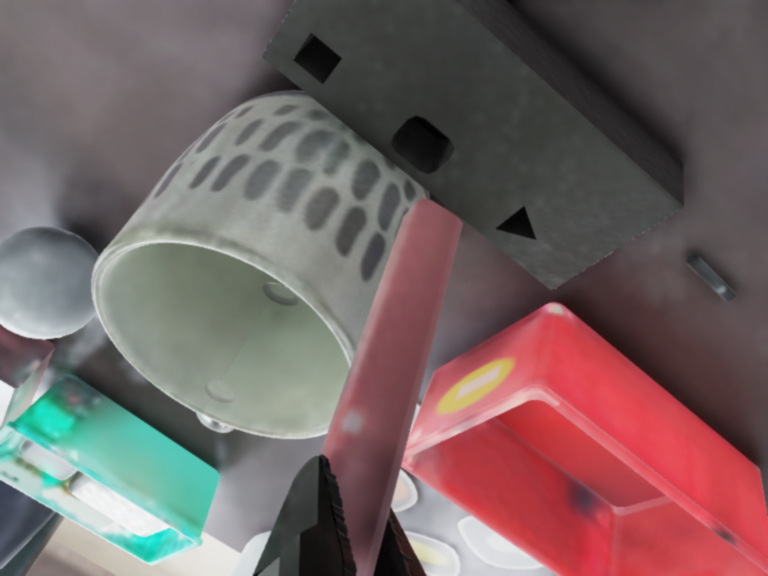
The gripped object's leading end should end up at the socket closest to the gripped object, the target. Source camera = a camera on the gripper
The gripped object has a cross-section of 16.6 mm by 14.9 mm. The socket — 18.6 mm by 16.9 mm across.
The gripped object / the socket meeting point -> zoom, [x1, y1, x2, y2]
[300, 60, 640, 400]
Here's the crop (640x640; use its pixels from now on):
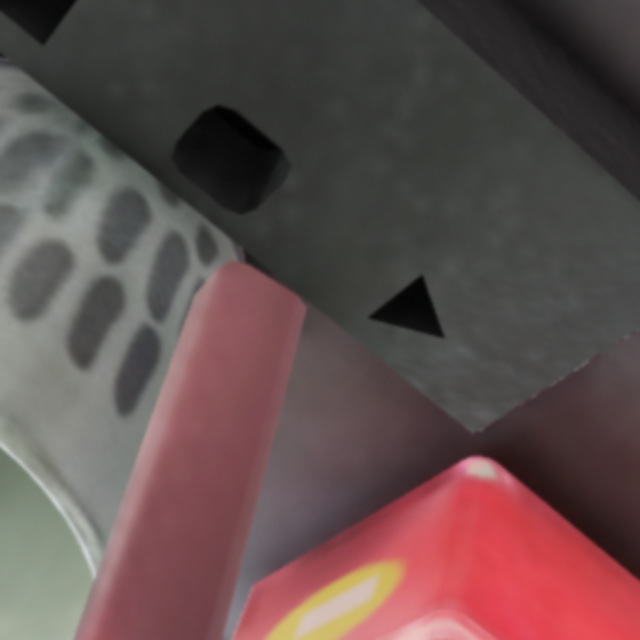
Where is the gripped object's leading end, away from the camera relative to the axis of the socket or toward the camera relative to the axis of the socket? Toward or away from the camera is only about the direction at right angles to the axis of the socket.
Away
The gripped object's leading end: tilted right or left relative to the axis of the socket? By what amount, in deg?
Left, 4°
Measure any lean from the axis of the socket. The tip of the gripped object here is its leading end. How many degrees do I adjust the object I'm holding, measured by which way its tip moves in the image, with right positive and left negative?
4°
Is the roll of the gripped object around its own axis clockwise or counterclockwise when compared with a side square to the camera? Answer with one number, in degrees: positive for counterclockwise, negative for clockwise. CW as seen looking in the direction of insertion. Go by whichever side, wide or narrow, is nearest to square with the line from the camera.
-20
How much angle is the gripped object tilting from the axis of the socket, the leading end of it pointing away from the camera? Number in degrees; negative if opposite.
-1
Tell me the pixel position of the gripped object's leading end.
(248, 307)
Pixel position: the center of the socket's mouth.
(230, 161)
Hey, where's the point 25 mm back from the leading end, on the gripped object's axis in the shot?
(216, 413)
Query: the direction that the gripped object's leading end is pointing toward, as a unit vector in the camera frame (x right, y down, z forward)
[0.24, -0.70, 0.67]
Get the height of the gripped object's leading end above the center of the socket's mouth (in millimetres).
27.0 mm
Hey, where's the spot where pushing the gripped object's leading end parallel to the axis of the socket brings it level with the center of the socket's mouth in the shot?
(286, 216)
